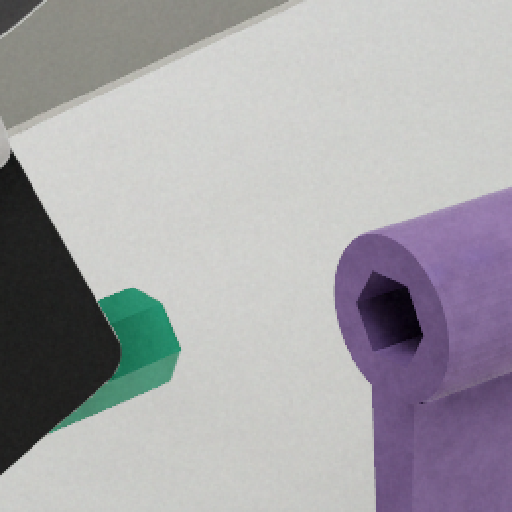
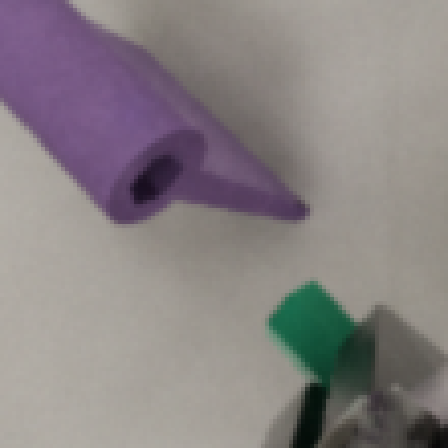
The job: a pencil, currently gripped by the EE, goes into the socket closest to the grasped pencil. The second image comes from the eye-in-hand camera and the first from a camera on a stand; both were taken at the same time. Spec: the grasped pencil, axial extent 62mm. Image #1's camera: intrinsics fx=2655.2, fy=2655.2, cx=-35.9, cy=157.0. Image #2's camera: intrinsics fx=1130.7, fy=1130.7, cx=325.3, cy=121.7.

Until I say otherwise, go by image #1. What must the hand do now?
Tilt the pencil's tail end 4.4° toward the top of the picture and 4.5° to the near side, pivoting on its leading end. Shift the pencil 5.2 mm toward the bottom of the picture and 6.1 mm to the far side. Then guide it straight in.
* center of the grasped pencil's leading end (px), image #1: (155, 332)
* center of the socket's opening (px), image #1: (389, 319)
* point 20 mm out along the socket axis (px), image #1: (209, 380)
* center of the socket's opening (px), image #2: (158, 177)
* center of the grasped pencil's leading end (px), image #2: (287, 305)
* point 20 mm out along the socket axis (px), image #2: (260, 283)
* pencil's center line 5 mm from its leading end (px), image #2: (319, 337)
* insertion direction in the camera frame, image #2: [-0.67, -0.62, 0.41]
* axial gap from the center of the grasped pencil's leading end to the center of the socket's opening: 27.2 mm
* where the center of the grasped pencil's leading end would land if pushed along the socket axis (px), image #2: (139, 152)
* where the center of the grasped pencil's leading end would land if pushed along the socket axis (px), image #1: (409, 249)
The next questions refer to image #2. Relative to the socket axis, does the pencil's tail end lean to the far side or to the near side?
far side
